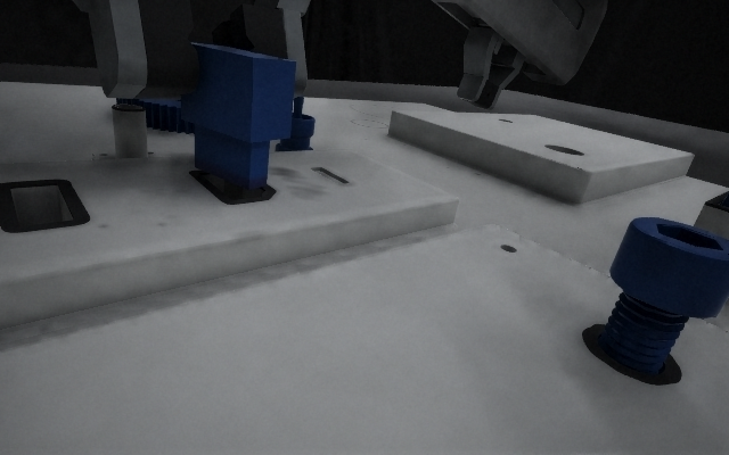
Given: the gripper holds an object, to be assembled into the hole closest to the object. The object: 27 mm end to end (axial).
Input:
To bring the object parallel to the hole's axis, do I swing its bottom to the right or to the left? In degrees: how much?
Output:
0 degrees
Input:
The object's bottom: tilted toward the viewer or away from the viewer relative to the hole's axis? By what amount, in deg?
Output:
0 degrees
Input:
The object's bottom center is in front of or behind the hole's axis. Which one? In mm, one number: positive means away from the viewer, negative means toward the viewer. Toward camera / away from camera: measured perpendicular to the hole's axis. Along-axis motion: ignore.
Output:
-1
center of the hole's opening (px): [234, 183]
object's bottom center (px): [234, 175]
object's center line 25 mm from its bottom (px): [238, 61]
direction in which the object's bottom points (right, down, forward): [-0.16, 0.90, 0.40]
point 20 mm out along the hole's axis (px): [237, 96]
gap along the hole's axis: 2 mm
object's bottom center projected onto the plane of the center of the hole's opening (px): [234, 184]
